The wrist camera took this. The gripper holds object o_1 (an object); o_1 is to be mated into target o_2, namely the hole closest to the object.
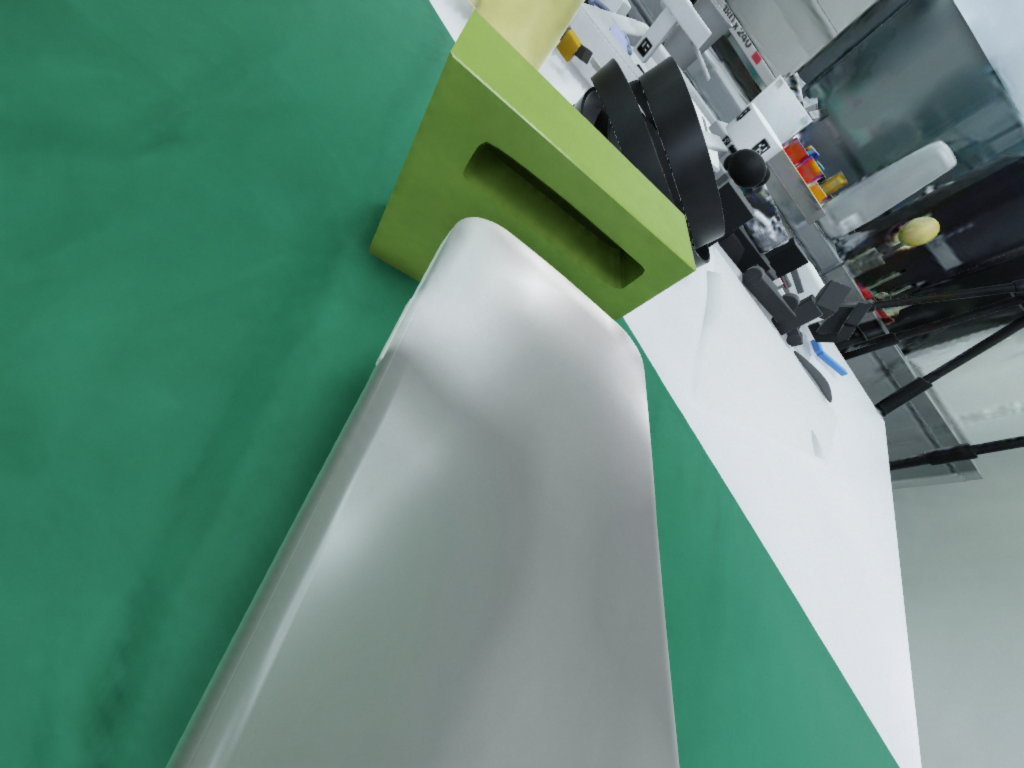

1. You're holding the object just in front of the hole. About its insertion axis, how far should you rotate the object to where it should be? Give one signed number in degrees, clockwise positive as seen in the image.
-2°

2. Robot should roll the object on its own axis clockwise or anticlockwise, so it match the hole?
anticlockwise

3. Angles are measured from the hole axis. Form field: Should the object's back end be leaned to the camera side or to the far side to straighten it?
The back end should be leaned 7° to the far side.

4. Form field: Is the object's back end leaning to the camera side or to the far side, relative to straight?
The back end leans 7° to the camera side.

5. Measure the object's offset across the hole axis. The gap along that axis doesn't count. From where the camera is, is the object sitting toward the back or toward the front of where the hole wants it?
front

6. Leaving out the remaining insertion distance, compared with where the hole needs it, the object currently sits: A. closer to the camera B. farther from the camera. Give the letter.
A

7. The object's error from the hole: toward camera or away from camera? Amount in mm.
Toward camera, 1.8 mm.
